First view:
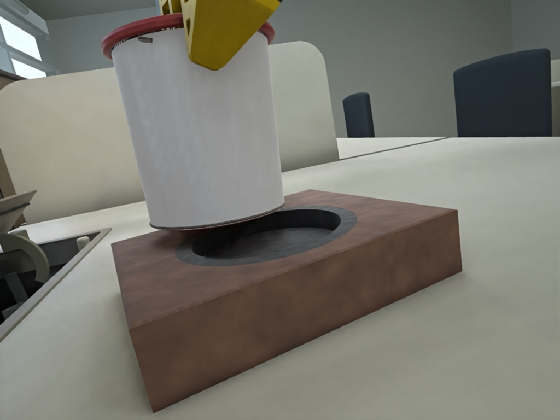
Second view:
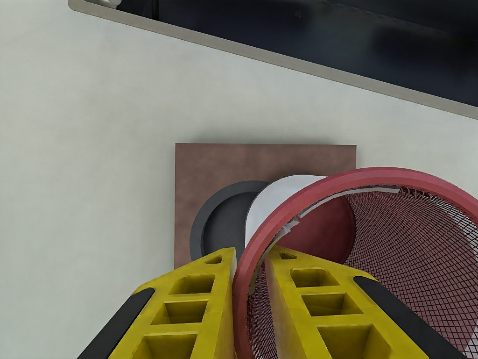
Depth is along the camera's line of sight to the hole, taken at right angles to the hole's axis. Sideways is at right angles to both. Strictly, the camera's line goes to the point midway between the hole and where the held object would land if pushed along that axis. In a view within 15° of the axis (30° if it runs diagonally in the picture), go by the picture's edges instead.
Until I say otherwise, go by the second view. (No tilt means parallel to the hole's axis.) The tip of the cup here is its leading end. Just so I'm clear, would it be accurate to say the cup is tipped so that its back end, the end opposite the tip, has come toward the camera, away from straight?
No
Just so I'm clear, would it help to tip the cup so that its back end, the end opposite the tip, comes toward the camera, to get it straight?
Yes
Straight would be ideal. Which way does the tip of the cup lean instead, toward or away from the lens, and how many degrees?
Toward the lens, 3.1°
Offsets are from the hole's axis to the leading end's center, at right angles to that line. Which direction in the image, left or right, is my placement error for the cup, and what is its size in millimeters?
Right, 35.7 mm
